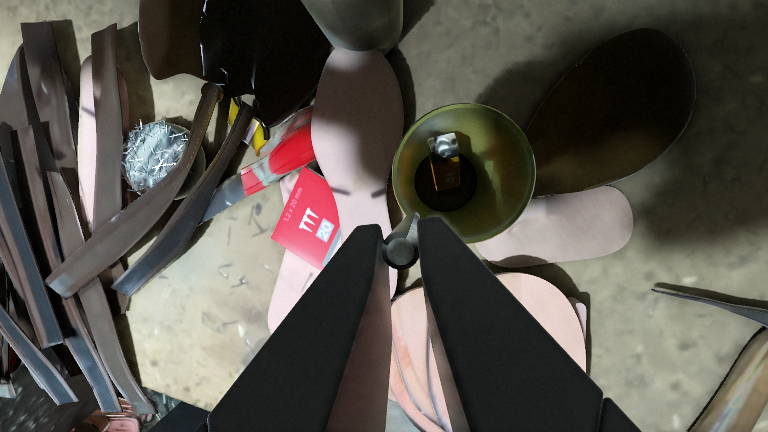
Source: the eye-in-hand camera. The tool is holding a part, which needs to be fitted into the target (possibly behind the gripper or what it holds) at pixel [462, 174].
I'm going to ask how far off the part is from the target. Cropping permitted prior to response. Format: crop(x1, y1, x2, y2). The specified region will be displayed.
crop(170, 0, 590, 420)
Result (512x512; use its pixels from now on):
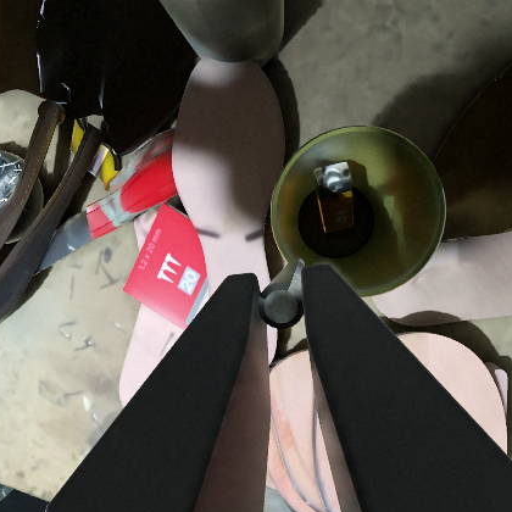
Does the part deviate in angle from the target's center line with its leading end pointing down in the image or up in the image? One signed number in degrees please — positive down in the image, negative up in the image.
1
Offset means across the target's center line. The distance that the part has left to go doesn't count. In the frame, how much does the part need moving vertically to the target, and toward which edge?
22 mm, toward the top edge
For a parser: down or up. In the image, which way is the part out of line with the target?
down
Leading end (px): (297, 263)
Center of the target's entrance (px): (356, 212)
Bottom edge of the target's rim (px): (355, 294)
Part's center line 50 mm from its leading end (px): (295, 270)
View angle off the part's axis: 2 deg
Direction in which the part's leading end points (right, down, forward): [0.10, -0.04, 0.99]
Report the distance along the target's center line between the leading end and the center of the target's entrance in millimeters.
Hard to tell when looking along the axis: about 0 to 13 mm. A side view would help.
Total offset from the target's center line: 33 mm
